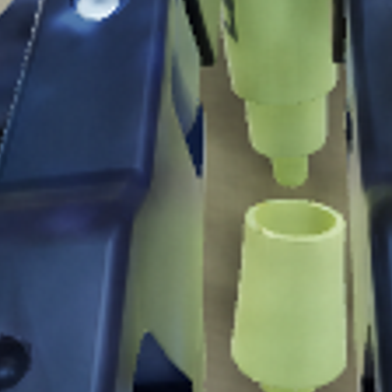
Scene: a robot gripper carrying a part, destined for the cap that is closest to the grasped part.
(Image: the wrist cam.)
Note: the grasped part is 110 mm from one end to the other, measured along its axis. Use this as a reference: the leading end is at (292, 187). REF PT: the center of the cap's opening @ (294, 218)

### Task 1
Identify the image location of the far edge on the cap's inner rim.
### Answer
(295, 202)
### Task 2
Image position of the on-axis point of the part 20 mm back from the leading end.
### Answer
(283, 76)
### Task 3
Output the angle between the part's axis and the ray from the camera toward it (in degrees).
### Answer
56.2
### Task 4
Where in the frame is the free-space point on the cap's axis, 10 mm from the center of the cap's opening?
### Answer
(297, 157)
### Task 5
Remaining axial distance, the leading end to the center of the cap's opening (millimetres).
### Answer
3.9 mm
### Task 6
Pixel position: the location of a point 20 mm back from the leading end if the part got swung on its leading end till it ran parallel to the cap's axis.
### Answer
(297, 67)
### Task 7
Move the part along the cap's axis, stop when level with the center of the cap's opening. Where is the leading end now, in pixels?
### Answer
(291, 210)
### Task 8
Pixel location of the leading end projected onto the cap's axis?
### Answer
(295, 194)
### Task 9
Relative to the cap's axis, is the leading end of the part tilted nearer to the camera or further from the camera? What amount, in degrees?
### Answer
13.4° further
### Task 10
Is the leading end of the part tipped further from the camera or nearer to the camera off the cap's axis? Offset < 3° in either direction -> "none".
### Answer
further
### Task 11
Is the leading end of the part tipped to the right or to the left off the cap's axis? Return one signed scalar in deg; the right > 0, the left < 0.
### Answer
5.8
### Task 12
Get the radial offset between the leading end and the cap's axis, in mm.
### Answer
3.0
